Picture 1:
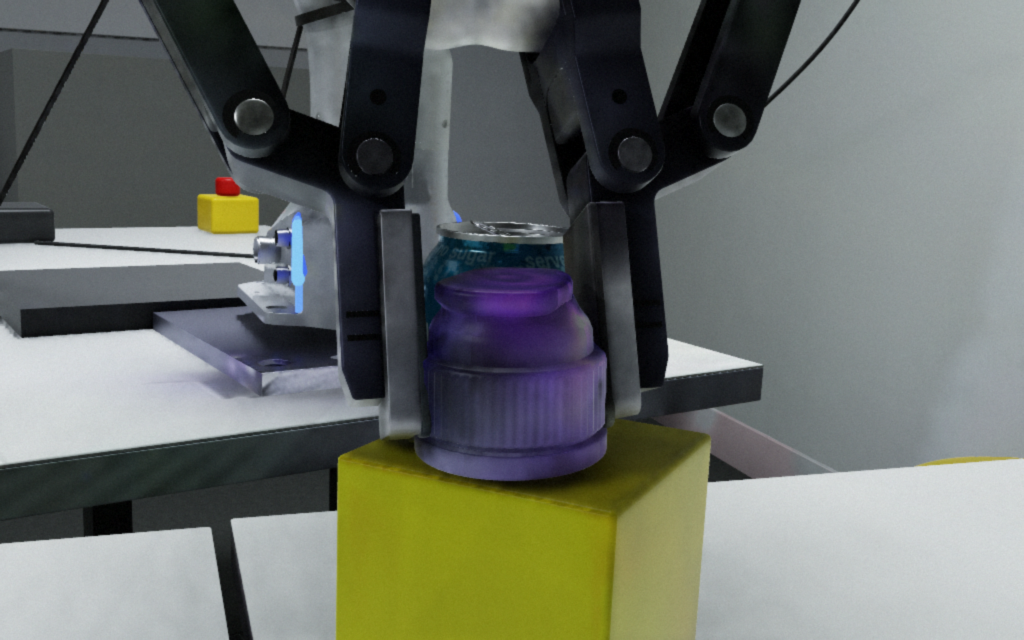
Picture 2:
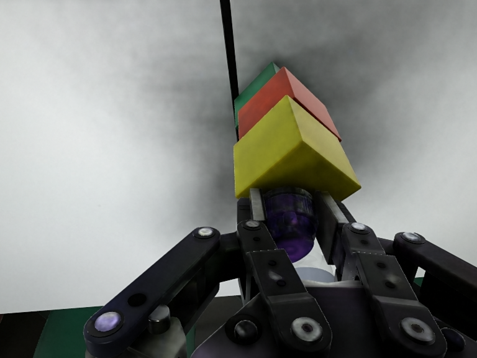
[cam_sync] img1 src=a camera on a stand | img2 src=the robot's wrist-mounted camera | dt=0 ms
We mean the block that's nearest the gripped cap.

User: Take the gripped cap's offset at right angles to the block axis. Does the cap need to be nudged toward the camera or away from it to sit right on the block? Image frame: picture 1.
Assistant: Away from it

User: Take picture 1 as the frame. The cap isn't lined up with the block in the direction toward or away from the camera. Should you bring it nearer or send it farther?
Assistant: Farther

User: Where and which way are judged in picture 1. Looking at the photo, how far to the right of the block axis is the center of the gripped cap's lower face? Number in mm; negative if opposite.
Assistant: -4.2

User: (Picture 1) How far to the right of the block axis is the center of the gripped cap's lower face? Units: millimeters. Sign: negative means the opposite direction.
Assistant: -4.2

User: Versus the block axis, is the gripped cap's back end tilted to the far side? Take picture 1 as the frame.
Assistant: no

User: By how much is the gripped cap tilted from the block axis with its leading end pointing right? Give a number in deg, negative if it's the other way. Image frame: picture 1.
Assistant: 2

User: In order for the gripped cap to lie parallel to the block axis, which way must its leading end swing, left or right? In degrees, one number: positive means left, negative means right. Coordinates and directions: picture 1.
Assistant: 2
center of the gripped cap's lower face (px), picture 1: [510, 446]
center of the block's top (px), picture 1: [535, 443]
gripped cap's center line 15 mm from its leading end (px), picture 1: [510, 359]
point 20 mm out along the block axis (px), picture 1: [541, 331]
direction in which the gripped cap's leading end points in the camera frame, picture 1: [0.00, 0.98, 0.22]
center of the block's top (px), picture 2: [298, 193]
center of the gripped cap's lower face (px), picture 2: [285, 206]
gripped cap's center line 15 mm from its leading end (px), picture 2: [288, 227]
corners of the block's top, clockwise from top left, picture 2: [234, 198], [302, 140], [363, 188], [295, 233]
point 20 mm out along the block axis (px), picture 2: [305, 221]
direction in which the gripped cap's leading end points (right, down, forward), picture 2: [0.01, -0.69, 0.73]
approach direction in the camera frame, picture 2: [-0.04, -0.67, 0.74]
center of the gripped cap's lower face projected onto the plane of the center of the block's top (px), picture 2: [285, 203]
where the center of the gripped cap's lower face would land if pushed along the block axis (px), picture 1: [510, 458]
